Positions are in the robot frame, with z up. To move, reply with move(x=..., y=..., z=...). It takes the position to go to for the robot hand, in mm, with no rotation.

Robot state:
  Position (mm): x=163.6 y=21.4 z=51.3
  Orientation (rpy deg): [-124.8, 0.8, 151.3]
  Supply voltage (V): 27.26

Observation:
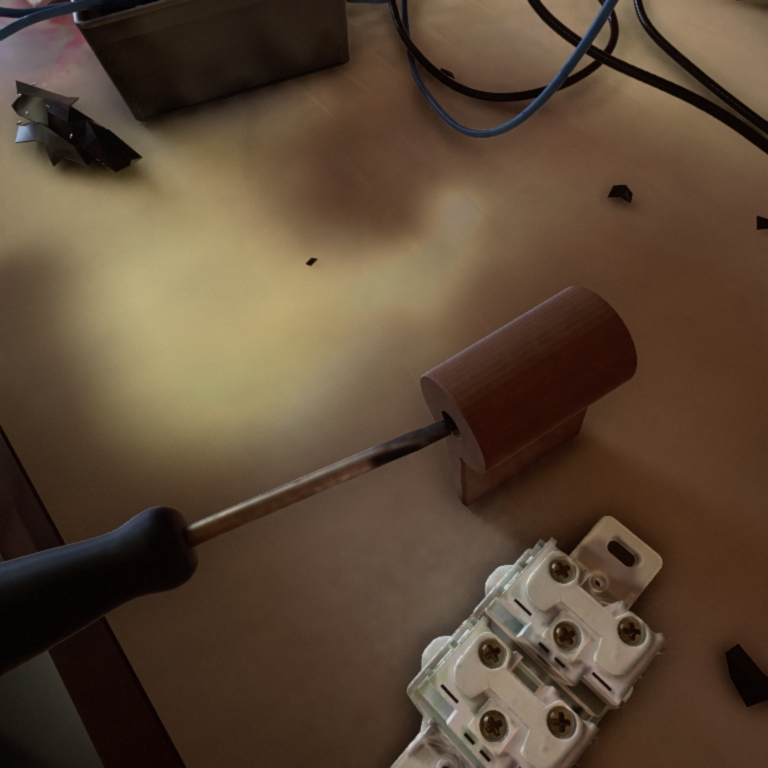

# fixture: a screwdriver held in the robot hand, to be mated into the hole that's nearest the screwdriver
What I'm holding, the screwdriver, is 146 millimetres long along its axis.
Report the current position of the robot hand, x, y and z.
x=163.6 y=21.4 z=51.3
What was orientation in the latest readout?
[-124.8, 0.8, 151.3]
